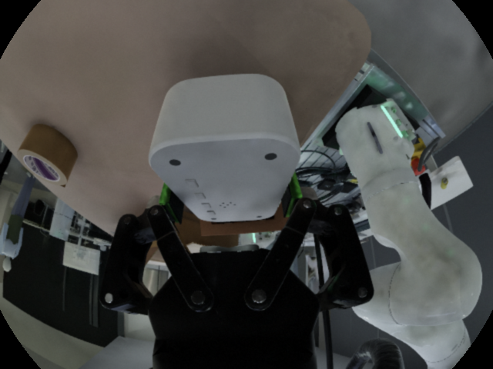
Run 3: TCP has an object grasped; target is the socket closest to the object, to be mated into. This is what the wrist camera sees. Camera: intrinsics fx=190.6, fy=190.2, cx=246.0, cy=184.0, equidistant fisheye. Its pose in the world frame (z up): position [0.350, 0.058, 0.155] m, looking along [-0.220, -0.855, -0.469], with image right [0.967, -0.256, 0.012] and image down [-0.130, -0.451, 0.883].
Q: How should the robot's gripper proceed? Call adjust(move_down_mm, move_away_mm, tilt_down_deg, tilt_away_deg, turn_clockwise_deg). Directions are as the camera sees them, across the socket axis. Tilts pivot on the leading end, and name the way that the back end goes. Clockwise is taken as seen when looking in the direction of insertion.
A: adjust(0.2, 0.9, 18, 10, -1)
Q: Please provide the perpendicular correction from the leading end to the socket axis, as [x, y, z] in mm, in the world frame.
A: [-1.0, 0.0, 0.0]
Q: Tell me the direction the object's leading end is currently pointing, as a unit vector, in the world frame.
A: [-0.24, -0.97, -0.07]
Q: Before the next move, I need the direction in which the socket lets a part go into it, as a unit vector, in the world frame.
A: [0.00, -0.94, -0.33]
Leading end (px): (236, 201)
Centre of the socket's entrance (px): (239, 201)
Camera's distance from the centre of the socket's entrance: 22.0 cm
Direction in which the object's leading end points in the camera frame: [0.01, 0.41, 0.91]
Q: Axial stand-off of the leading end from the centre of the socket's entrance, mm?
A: Hard to tell from this far: probably 0 to 22 mm. A closer look would settle it.
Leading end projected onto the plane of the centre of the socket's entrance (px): (240, 201)
